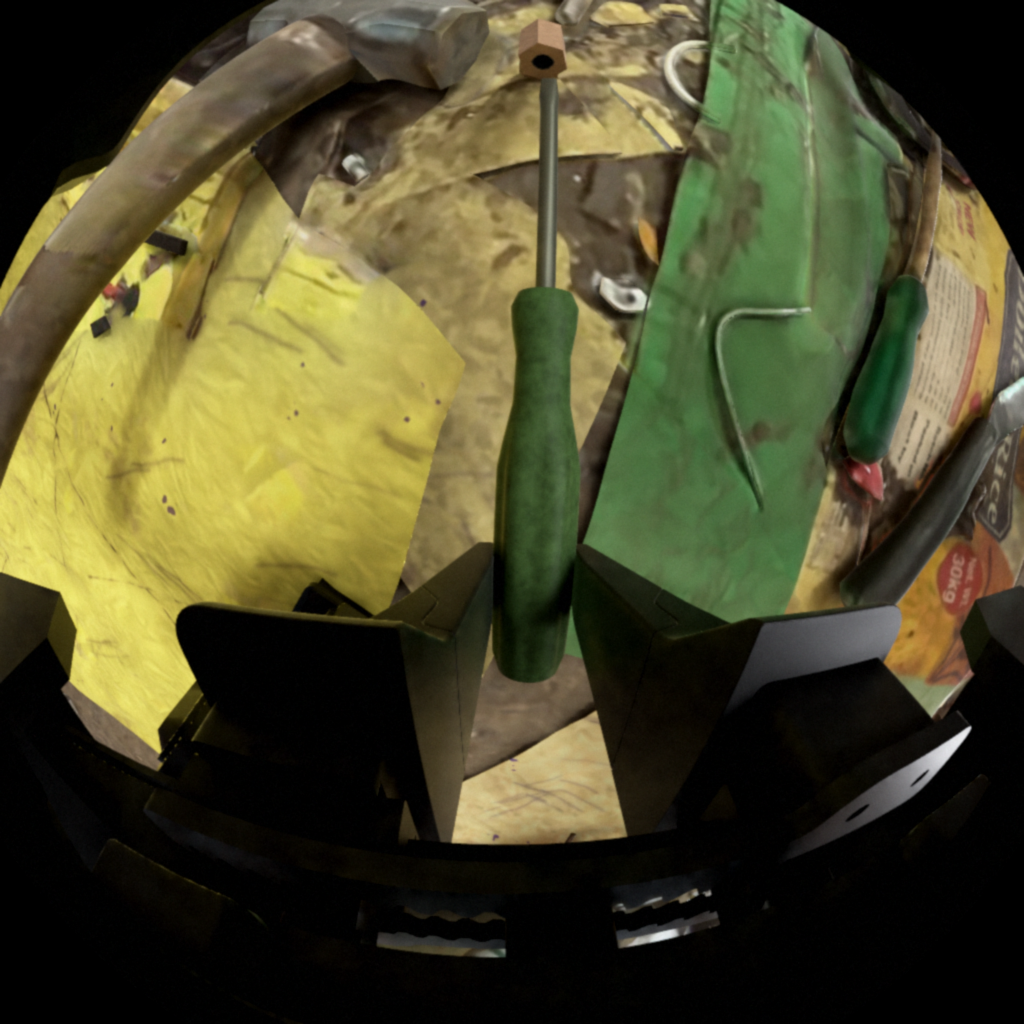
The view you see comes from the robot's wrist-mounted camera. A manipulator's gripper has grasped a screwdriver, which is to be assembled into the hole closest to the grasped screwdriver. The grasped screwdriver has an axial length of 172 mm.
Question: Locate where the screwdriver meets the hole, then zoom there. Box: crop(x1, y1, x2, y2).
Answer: crop(460, 0, 590, 130)
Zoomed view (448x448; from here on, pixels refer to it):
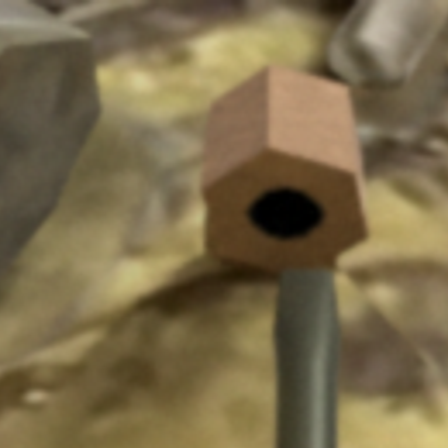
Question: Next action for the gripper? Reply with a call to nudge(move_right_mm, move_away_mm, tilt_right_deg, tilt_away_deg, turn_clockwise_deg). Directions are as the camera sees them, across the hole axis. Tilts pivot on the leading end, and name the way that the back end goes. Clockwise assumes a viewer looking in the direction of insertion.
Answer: nudge(-1.8, 3.7, 1, -18, 0)
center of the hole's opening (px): [285, 214]
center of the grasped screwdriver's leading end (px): [307, 272]
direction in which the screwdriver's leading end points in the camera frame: [0.04, -0.97, -0.24]
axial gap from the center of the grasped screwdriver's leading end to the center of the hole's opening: 22.5 mm
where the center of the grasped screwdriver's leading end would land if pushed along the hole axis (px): [304, 184]
